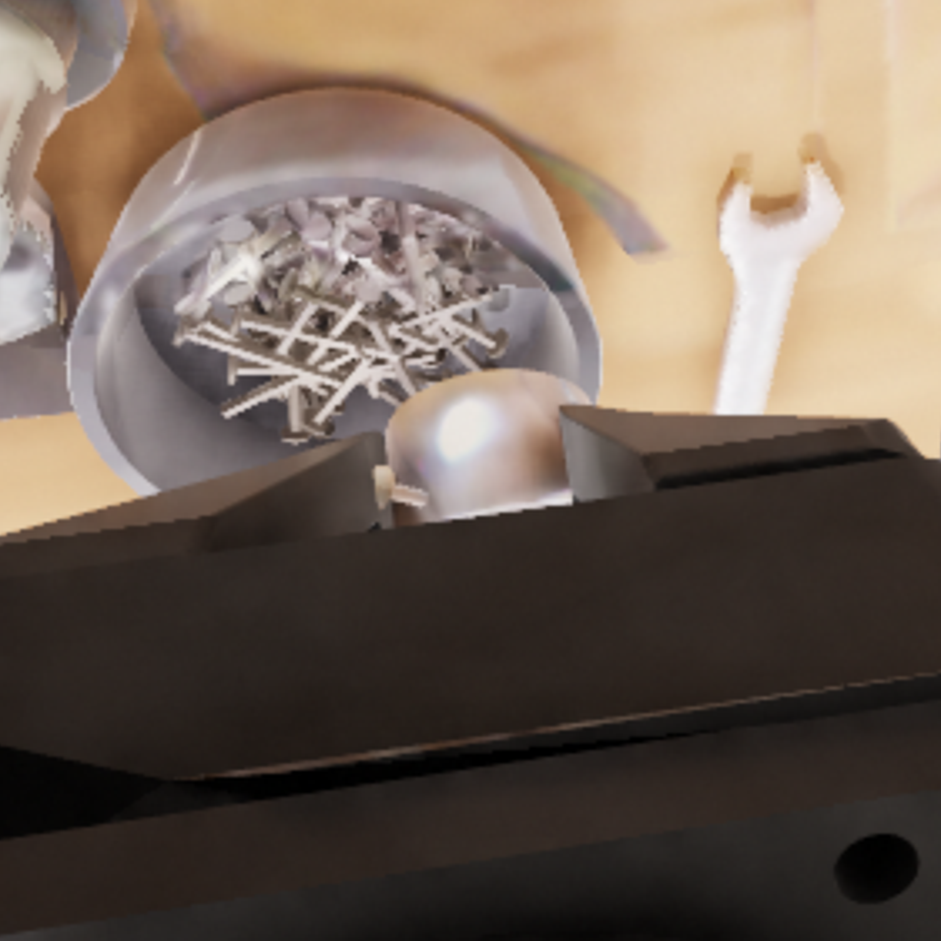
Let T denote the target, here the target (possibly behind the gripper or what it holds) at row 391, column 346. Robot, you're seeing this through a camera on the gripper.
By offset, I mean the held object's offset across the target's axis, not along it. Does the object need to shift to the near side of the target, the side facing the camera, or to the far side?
far
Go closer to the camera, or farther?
Farther.
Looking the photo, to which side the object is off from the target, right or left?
Right
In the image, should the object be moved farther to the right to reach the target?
No
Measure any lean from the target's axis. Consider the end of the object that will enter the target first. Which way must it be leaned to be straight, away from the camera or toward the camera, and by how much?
Away from the camera, 12°
